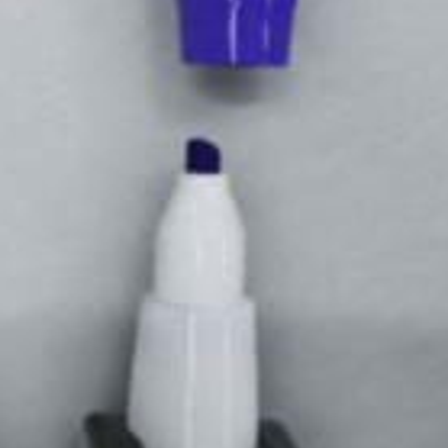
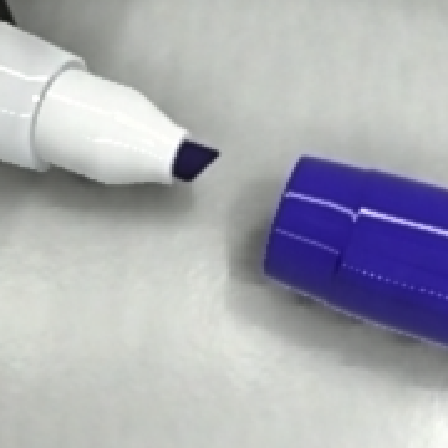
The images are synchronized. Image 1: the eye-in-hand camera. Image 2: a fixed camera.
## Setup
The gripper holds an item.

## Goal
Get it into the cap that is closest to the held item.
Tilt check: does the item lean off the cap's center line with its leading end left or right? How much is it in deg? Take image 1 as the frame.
Right, 0.3 deg
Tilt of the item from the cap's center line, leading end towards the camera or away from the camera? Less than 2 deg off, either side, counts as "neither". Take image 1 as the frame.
neither
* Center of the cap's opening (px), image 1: (234, 65)
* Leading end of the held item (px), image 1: (200, 138)
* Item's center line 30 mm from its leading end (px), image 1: (192, 359)
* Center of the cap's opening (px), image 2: (283, 215)
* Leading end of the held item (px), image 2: (217, 163)
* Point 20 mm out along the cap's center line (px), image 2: (123, 160)
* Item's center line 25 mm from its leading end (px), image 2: (40, 99)
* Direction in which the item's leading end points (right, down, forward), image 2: [0.95, 0.32, 0.00]
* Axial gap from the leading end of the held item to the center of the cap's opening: 9.7 mm
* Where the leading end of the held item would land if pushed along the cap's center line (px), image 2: (294, 189)
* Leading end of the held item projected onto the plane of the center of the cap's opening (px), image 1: (202, 65)
